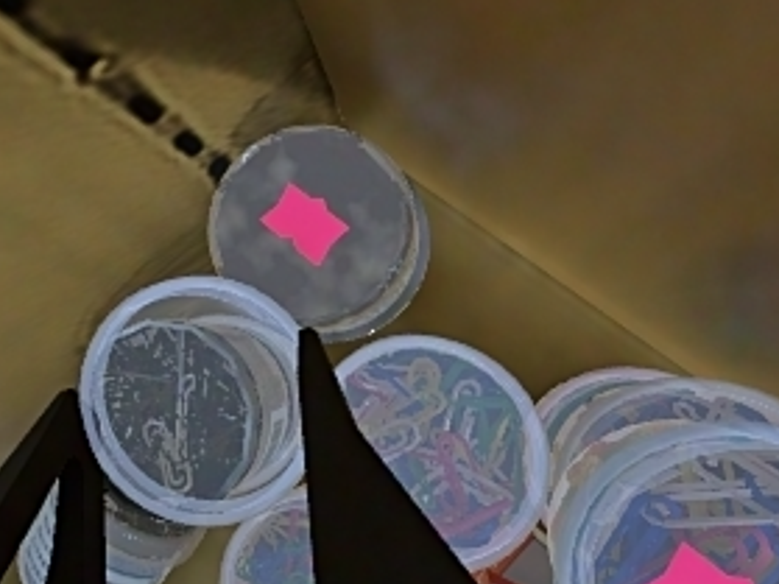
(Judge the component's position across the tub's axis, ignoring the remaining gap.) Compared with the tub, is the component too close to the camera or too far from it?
Too close
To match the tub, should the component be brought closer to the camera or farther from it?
Farther
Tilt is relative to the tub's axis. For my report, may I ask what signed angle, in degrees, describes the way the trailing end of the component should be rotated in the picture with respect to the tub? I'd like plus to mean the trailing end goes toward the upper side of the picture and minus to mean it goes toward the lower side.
+10°
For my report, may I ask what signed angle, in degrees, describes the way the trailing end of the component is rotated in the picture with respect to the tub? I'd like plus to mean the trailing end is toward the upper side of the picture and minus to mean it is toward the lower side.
-10°
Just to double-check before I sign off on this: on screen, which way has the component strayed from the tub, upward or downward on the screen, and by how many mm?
Upward, 2.7 mm
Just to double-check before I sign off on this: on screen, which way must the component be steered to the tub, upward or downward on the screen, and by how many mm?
Downward, 2.7 mm
